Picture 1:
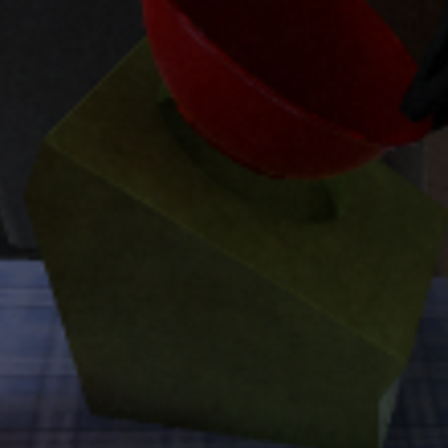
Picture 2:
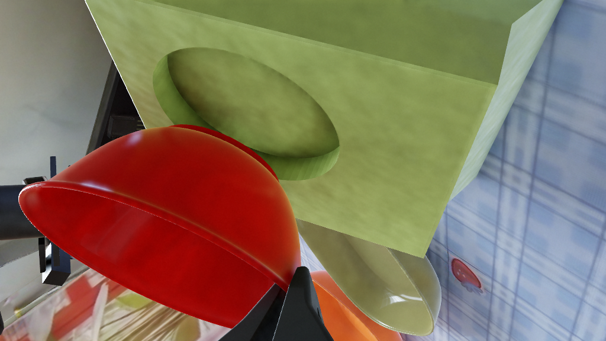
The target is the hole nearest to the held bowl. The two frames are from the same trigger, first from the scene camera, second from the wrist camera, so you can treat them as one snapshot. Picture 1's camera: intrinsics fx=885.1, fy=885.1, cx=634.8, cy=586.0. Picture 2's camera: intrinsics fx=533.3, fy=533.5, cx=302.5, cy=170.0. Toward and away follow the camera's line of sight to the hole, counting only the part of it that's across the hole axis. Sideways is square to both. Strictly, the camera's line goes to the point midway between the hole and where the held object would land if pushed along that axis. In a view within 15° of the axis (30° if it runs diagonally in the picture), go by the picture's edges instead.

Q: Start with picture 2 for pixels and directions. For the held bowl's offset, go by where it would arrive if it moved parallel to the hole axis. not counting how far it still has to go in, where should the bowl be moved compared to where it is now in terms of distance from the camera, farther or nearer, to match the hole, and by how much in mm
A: nearer, 17.1 mm
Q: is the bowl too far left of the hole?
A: yes
